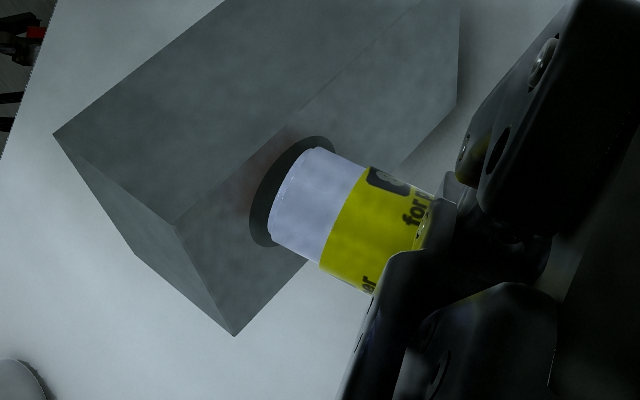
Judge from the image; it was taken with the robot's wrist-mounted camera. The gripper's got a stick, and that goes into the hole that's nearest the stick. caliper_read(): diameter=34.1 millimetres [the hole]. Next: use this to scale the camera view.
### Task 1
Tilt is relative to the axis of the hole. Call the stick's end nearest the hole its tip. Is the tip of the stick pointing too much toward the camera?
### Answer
Yes

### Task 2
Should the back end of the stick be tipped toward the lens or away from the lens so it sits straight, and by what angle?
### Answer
Toward the lens, 18°

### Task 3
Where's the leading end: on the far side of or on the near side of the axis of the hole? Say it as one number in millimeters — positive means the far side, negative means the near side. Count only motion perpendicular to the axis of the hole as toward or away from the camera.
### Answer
-9.7

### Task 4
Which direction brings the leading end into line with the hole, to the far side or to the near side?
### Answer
far side

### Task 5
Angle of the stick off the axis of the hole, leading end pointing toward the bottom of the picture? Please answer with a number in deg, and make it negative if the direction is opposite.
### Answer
6

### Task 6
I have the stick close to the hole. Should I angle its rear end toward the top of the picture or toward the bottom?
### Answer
Bottom
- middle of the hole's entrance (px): (294, 192)
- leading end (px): (289, 190)
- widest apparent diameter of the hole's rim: 126 px
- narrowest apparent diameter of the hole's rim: 64 px
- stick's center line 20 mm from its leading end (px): (359, 225)
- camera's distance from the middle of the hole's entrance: 18.1 cm
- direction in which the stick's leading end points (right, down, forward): [-0.88, -0.44, 0.17]
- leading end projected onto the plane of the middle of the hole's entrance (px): (278, 183)
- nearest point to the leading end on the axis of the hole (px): (305, 200)
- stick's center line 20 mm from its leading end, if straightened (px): (349, 229)
